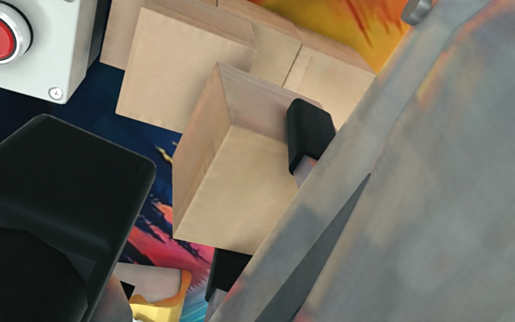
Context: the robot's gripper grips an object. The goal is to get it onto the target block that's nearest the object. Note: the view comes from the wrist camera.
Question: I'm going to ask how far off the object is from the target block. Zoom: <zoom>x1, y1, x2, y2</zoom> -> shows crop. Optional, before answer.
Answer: <zoom>110, 20, 400, 310</zoom>
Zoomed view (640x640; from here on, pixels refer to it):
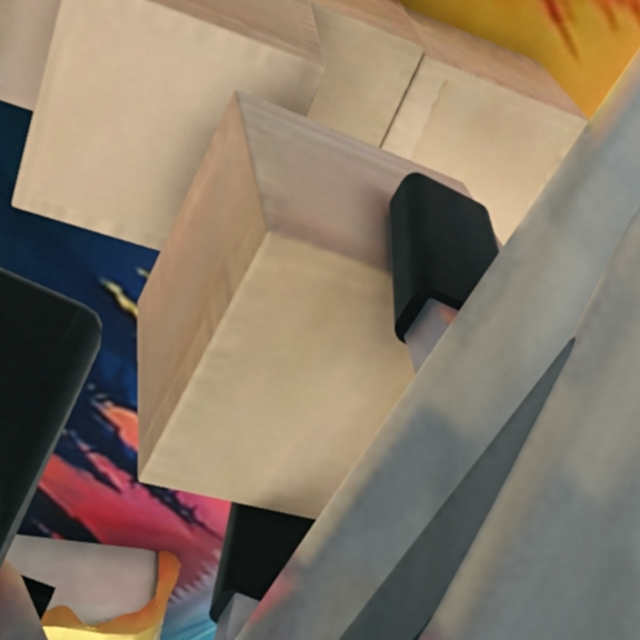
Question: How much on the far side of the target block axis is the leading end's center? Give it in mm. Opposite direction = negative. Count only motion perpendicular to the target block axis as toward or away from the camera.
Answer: 1.3
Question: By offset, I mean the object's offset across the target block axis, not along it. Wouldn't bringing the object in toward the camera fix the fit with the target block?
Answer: Yes
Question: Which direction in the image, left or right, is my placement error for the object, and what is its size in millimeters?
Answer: Left, 13.9 mm
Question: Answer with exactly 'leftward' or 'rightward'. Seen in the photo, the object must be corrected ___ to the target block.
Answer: rightward
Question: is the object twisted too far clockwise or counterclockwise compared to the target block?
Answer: clockwise
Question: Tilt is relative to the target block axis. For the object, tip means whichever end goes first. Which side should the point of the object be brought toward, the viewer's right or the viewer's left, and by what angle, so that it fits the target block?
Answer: The viewer's right, 5°
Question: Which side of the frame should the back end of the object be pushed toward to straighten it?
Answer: Left
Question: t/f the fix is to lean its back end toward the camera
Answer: true
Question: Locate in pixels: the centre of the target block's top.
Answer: (330,115)
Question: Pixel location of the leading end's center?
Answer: (298,242)
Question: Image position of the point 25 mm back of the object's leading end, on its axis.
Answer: (315,303)
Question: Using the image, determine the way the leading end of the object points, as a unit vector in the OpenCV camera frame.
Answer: [-0.17, -0.58, 0.79]
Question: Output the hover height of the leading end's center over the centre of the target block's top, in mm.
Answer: 71.7
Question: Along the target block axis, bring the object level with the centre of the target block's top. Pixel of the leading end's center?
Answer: (286,127)
